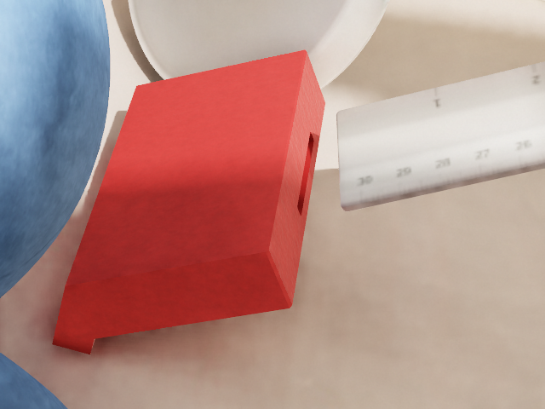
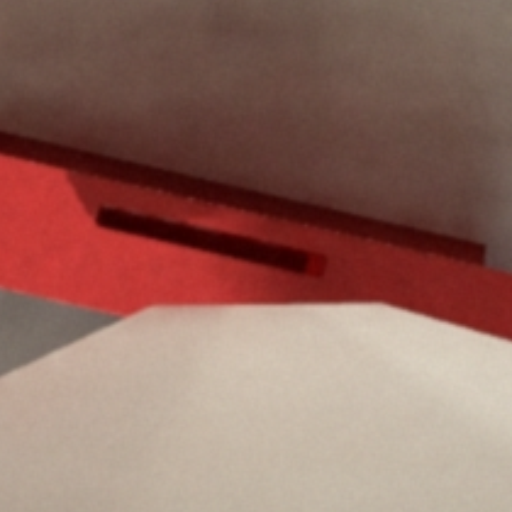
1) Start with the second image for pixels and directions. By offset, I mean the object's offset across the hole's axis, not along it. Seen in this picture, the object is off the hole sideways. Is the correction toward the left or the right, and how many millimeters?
Toward the left, 7 mm
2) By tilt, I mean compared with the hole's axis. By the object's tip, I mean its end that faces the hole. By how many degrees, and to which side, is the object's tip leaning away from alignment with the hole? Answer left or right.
3 degrees, right
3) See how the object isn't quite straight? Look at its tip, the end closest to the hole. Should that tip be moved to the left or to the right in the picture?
Left
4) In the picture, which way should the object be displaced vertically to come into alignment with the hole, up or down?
Up
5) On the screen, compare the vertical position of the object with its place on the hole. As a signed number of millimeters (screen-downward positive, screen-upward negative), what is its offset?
+10 mm
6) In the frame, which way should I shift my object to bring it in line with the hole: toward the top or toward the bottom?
top
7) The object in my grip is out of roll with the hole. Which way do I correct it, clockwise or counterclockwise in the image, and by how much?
Clockwise, by 14°.
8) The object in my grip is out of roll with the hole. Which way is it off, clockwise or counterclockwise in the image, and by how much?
Counterclockwise, by 14°.
